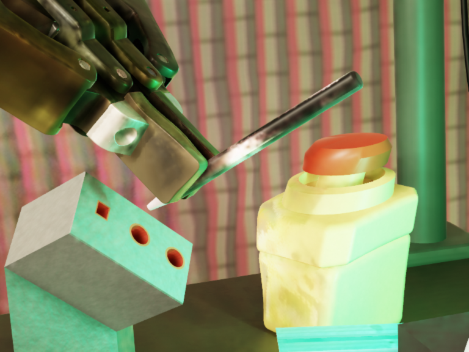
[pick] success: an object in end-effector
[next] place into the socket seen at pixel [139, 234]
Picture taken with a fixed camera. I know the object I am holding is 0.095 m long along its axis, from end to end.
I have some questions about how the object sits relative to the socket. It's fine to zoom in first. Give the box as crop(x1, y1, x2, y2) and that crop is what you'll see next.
crop(80, 180, 180, 280)
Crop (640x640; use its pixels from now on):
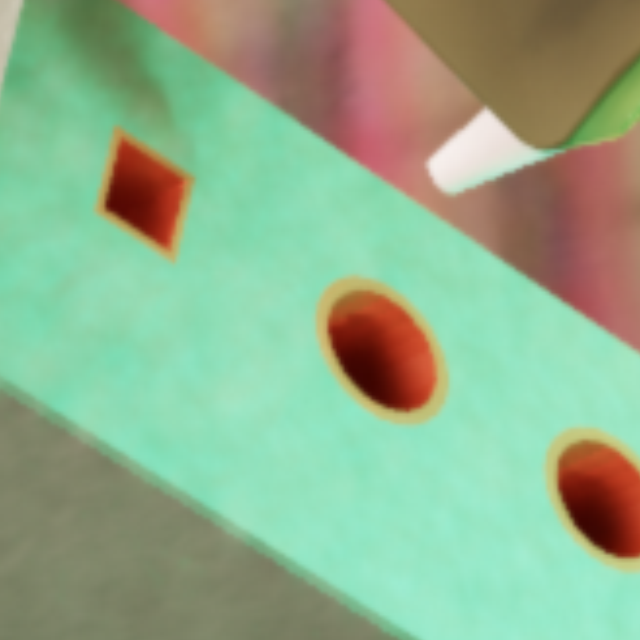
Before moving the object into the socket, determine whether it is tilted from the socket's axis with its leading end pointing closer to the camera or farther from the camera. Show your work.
If it were straight, the object would be seen about 49° from end-on
It's seen about 61° from end-on
Its rear end leans 61 - 49 = 12° farther from the camera, so its leading end points closer to the camera
So: closer
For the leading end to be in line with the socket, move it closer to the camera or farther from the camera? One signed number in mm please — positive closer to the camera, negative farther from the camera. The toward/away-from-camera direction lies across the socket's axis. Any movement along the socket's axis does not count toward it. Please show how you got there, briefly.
Leading end at (440, 177), socket at (382, 350)
Gap along the axis ≈ 12.8 mm
Pushed straight in, it lands at (296, 250)
Its miss has a component of 33.5 px closer to the camera
Scale that way ≈ 11.3 px/mm
Offset = 33.5 / 11.3 = 3.0 mm
So: -3.0
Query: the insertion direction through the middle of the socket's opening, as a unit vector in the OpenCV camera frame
[-0.73, 0.36, 0.59]
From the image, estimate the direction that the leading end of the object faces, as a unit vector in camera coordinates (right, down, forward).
[-0.78, 0.47, 0.41]
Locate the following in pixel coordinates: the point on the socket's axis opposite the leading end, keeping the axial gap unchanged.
(528, 279)
